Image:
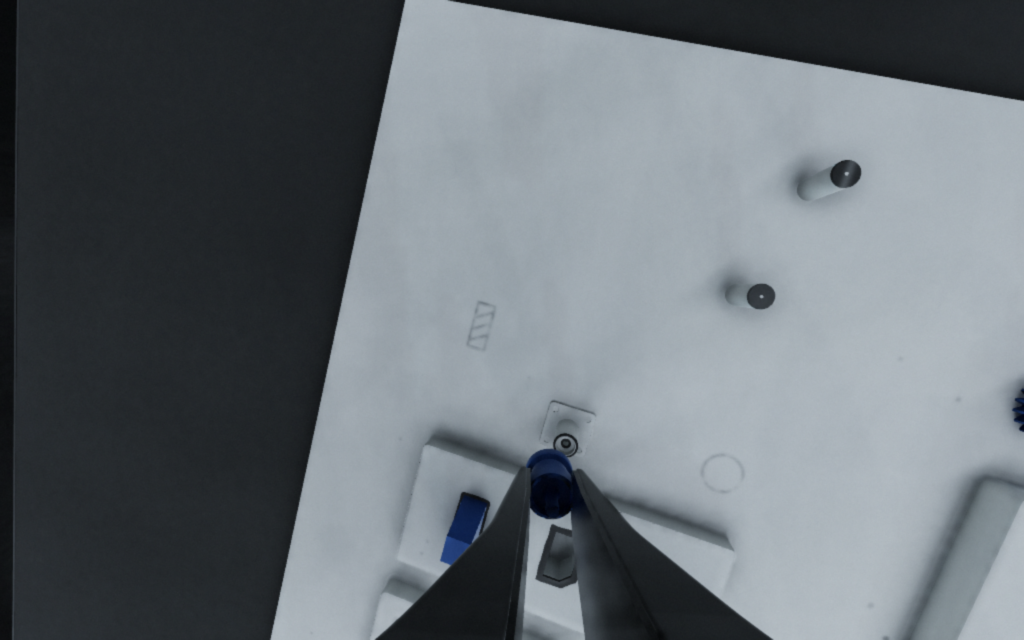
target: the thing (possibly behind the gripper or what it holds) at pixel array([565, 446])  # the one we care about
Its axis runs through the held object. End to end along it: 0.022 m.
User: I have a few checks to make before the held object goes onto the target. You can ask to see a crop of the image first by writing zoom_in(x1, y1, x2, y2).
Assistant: zoom_in(470, 400, 610, 540)
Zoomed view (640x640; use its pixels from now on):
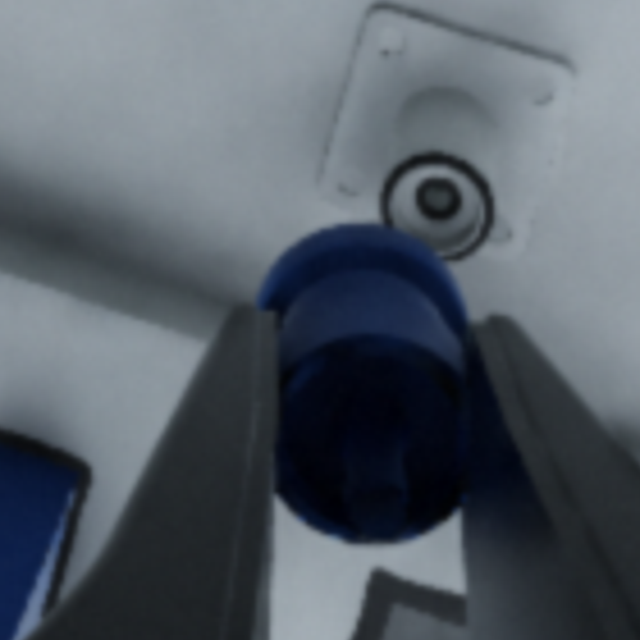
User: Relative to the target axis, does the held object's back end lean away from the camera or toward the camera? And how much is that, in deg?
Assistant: 0°
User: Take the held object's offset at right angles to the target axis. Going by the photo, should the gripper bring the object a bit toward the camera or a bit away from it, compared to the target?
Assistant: A bit toward the camera, 3 mm.
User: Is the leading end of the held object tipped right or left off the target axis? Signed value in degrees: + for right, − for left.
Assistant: -7
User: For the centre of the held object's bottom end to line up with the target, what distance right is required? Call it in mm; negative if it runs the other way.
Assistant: +4
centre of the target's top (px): (436, 210)
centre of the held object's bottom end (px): (360, 322)
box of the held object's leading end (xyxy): [253, 219, 468, 424]
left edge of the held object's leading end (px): (253, 307)
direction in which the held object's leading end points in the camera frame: [0.05, -0.11, 0.99]
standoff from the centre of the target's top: 14 mm
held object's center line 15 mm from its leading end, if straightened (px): (339, 439)
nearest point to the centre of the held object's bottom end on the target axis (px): (428, 297)
